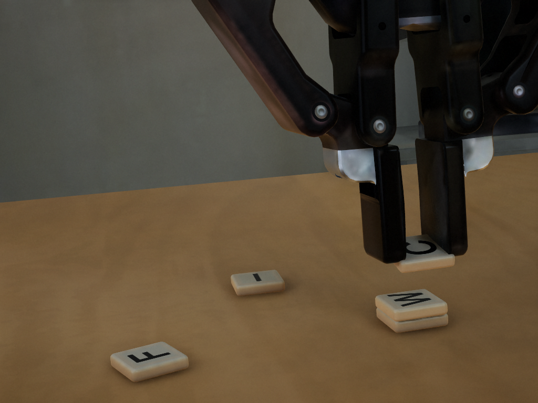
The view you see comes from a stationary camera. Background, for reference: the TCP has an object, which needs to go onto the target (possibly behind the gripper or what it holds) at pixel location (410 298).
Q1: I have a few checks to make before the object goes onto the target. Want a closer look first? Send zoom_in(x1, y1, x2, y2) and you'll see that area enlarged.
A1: zoom_in(330, 210, 490, 370)
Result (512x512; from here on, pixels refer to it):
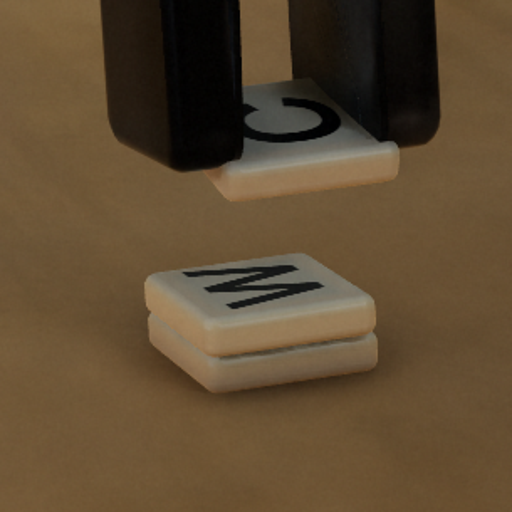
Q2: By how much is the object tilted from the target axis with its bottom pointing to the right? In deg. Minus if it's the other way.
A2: -4.1
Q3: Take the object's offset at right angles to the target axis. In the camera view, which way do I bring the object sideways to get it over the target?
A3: To the left
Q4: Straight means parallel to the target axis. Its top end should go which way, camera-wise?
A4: Away from the camera.
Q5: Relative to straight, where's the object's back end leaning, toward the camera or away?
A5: It's leaning toward the camera.
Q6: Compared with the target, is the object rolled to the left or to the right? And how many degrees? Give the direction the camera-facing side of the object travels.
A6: left, 0.7°
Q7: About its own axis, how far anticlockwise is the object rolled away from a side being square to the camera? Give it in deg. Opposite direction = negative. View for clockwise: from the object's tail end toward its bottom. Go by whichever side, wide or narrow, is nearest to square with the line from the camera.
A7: 22.9
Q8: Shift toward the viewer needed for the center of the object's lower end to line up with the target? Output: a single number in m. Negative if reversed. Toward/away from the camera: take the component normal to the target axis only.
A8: 0.0010
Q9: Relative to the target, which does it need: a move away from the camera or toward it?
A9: toward
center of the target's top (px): (257, 284)
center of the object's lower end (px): (280, 155)
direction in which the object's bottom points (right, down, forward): [0.02, 0.92, 0.39]
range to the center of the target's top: 32.2 cm
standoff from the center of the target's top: 0.0134 m
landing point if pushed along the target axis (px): (285, 280)
